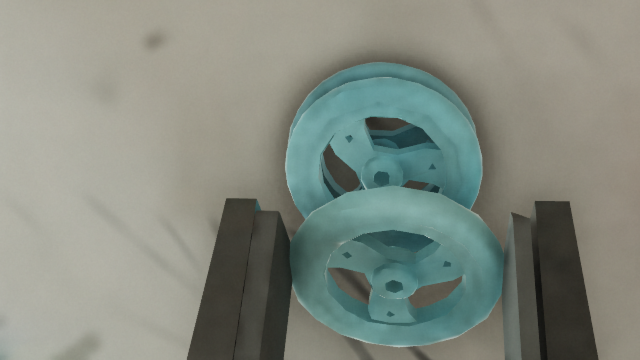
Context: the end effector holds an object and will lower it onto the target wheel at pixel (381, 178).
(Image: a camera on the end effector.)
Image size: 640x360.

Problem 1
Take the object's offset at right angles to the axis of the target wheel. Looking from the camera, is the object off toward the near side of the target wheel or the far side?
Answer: Far side
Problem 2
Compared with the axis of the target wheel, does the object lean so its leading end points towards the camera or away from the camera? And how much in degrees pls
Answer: towards, 13.5 degrees
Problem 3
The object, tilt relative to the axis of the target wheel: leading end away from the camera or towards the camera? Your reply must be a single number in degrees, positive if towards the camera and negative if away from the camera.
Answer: 13.5
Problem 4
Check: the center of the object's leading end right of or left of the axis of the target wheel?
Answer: right
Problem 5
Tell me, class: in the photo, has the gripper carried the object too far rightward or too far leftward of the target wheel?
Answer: It has carried it too far rightward.
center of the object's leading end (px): [395, 260]
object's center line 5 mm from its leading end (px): [394, 286]
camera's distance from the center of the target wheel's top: 10.9 cm
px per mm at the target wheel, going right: 6.5
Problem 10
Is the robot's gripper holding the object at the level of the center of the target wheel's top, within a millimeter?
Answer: no
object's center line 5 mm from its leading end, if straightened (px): [394, 280]
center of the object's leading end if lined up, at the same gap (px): [379, 215]
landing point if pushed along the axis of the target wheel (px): [396, 220]
